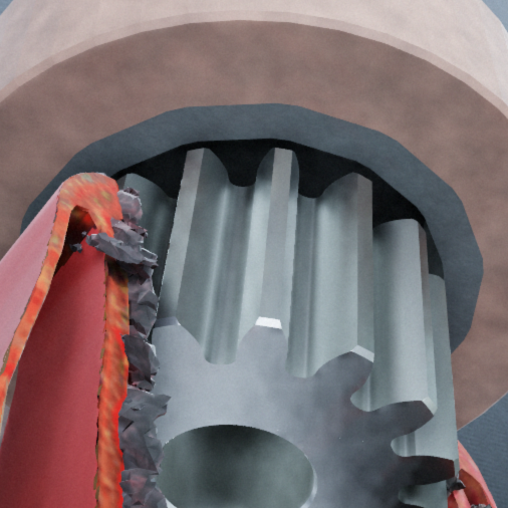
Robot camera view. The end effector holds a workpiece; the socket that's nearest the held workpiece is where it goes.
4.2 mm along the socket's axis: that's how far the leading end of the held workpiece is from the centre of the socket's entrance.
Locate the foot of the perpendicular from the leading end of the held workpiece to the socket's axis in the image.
[247, 318]
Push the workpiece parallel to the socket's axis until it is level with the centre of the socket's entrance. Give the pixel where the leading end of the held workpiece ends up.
[252, 271]
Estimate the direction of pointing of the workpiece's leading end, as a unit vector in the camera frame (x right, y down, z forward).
[0.05, -0.62, 0.78]
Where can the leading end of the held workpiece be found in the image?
[252, 298]
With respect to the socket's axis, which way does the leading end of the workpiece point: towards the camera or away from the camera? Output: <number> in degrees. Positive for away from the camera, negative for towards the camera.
+2
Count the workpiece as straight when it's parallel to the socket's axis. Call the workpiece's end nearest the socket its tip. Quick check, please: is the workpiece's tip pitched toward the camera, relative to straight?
No
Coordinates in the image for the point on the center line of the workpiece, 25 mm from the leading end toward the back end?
[233, 479]
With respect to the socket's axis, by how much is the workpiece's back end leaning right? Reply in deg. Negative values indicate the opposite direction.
-4
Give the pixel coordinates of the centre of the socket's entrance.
[248, 292]
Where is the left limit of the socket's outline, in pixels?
[52, 289]
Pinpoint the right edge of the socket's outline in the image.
[442, 294]
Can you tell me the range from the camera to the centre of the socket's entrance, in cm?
13.9 cm
